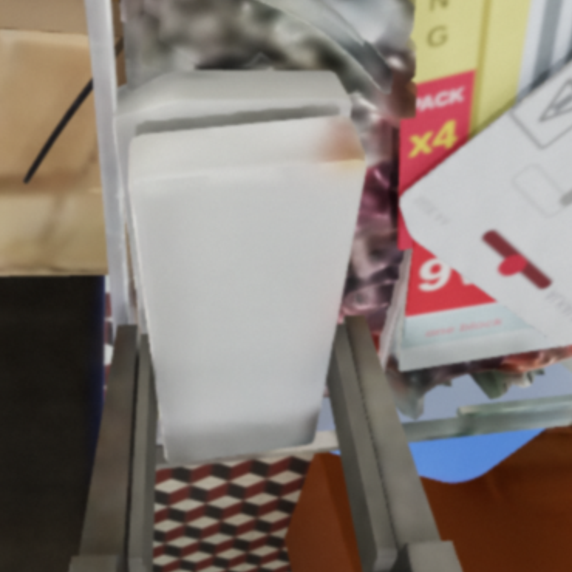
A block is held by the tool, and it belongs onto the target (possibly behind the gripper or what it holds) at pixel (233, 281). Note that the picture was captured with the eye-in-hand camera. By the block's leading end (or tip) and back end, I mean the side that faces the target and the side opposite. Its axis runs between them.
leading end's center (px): (238, 302)
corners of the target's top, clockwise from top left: (108, 107), (357, 88), (314, 395), (148, 415)
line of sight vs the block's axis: 50.6°
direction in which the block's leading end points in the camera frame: [-0.13, -0.66, 0.74]
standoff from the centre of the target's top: 6.2 mm
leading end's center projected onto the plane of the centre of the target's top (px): (233, 281)
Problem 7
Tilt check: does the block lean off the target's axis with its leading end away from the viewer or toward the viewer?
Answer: toward
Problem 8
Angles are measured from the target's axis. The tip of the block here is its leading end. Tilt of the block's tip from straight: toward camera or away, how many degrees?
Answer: Toward, 4.1°
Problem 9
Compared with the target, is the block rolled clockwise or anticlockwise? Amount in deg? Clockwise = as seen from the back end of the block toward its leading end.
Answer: anticlockwise, 0.6°
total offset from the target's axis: 0.0 mm
